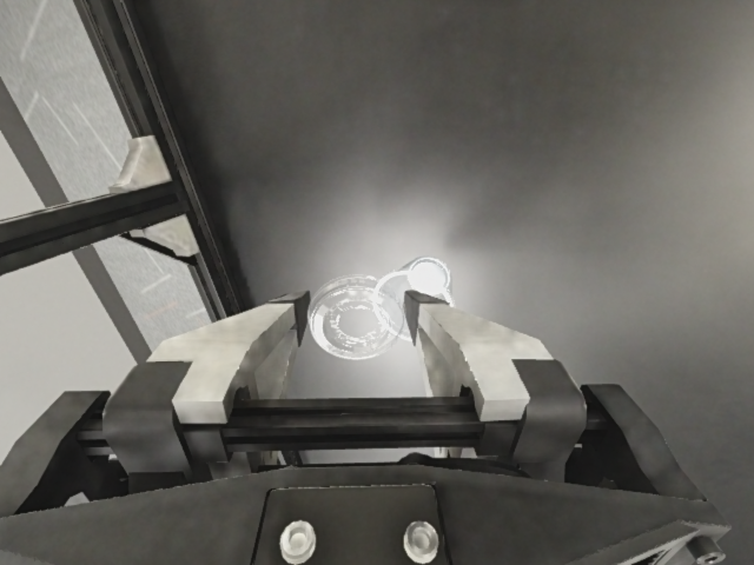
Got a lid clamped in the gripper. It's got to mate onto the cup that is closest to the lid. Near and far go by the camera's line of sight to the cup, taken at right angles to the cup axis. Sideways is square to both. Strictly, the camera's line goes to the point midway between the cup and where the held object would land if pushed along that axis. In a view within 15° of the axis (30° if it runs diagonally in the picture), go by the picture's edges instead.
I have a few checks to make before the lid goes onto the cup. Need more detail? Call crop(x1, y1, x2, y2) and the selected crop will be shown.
crop(260, 170, 540, 450)
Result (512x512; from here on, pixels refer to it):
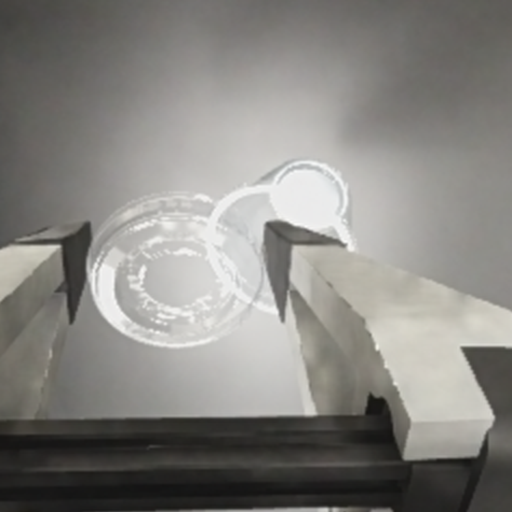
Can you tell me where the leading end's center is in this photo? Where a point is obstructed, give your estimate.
[177, 269]
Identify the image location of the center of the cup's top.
[277, 253]
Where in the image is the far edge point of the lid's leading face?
[145, 331]
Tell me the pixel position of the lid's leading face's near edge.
[214, 198]
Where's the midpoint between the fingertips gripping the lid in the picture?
[178, 229]
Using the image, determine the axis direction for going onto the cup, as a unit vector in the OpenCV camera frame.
[0.37, -0.46, 0.81]
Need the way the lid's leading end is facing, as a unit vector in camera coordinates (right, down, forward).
[-0.05, -0.53, 0.85]
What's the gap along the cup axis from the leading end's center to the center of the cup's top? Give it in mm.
17 mm
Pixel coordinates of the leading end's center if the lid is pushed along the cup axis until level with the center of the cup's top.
[202, 236]
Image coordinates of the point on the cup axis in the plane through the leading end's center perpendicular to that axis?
[257, 289]
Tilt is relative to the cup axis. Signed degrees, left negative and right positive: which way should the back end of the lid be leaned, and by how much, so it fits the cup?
-23°
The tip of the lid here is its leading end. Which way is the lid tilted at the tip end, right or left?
Left
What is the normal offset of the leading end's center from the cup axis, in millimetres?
22
